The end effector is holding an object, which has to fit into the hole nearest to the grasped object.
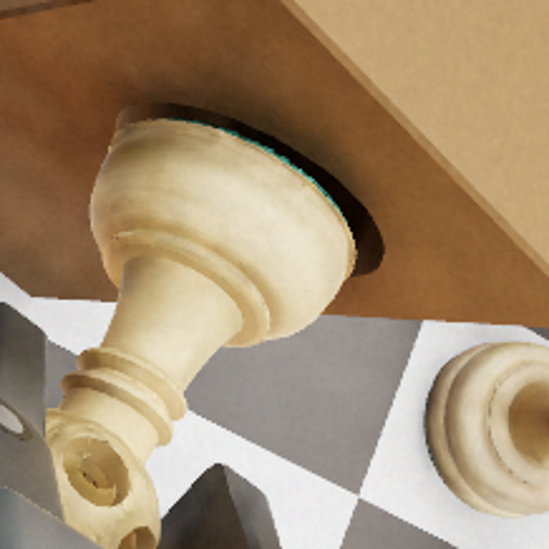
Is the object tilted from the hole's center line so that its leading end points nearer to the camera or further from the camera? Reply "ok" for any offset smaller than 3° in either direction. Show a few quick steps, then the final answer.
If it were straight, the object would be seen about 68° from end-on
It's seen about 61° from end-on
Its tail end leans 68 - 61 = 7° nearer to the camera, so its leading end points further from the camera
Answer: further
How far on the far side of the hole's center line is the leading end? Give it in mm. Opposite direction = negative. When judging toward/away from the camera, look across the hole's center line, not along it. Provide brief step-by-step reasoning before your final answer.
Leading end at (233, 201), hole at (245, 194)
Gap along the axis ≈ 3.6 mm
Pushed straight in, it lands at (248, 174)
Its miss has a component of 18.9 px nearer to the camera
Scale that way ≈ 3.6 px/mm
Offset = 18.9 / 3.6 = 5.2 mm
Answer: -5.2
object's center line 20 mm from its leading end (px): (150, 350)
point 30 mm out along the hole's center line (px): (117, 423)
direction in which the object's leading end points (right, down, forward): [0.48, -0.80, 0.37]
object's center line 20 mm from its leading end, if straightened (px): (145, 356)
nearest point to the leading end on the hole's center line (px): (231, 221)
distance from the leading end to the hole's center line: 5.3 mm
